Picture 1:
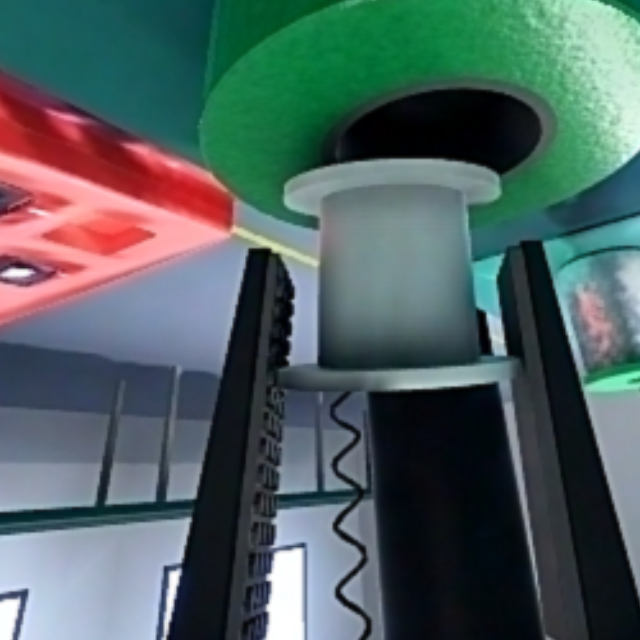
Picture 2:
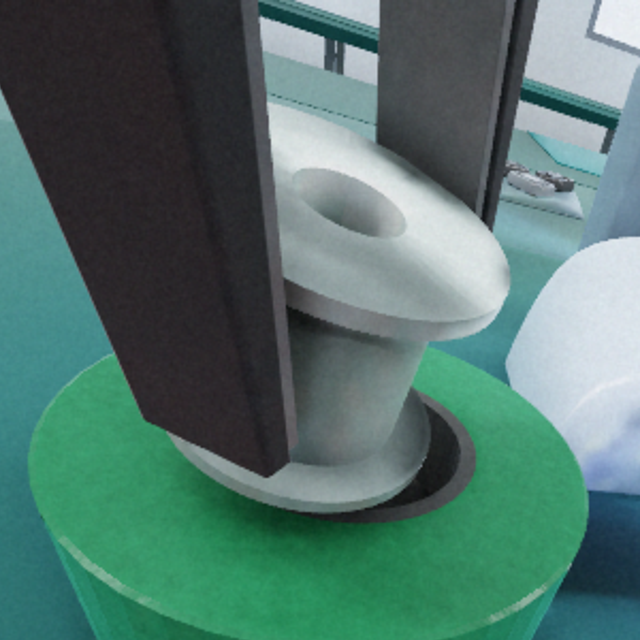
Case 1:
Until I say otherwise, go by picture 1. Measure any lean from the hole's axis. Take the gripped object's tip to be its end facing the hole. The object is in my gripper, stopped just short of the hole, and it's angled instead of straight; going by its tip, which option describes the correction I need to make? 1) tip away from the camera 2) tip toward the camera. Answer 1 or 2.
1

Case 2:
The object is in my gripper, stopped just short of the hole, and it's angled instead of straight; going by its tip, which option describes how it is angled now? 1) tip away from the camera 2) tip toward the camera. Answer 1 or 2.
2

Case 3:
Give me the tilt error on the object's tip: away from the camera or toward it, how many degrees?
Toward the camera, 12.9°

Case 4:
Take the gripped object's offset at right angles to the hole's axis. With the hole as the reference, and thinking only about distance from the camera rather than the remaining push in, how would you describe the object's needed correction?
Further from the camera

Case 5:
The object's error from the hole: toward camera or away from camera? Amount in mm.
Toward camera, 3.6 mm.

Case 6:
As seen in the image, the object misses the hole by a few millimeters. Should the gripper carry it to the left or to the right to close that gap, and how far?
To the right, 12.6 mm

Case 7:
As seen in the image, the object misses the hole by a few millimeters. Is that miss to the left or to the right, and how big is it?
To the left, 12.6 mm

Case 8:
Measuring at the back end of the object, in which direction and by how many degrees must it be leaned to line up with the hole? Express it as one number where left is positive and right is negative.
-4.4°

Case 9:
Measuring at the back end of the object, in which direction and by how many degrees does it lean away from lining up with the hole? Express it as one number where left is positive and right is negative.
+4.4°

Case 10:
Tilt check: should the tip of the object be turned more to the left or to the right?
left
